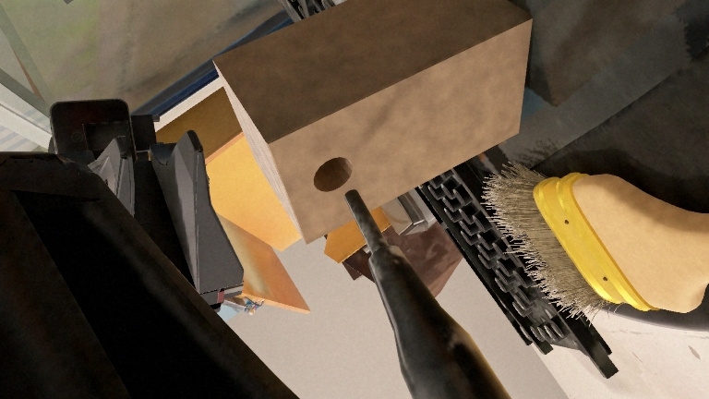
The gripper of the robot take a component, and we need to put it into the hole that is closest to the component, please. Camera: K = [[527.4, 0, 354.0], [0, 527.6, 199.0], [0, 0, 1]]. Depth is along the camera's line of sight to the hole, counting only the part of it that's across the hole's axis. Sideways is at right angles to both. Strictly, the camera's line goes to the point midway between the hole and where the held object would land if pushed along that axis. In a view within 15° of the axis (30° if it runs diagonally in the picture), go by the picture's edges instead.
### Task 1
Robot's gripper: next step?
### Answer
Swing the component's tail end 7 deg right, pivoting on its leading end. Move the component 1 mm left and 1 mm towards the camera. Then guide it straight in.
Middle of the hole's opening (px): [333, 174]
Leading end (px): [351, 194]
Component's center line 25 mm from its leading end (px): [387, 262]
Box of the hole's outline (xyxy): [313, 157, 352, 191]
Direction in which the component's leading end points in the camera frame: [-0.38, -0.71, 0.60]
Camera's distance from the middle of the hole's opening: 15.7 cm

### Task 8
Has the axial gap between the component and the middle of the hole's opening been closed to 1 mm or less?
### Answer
No
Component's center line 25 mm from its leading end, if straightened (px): [396, 255]
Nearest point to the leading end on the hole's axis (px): [347, 194]
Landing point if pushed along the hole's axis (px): [336, 175]
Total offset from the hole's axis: 1 mm
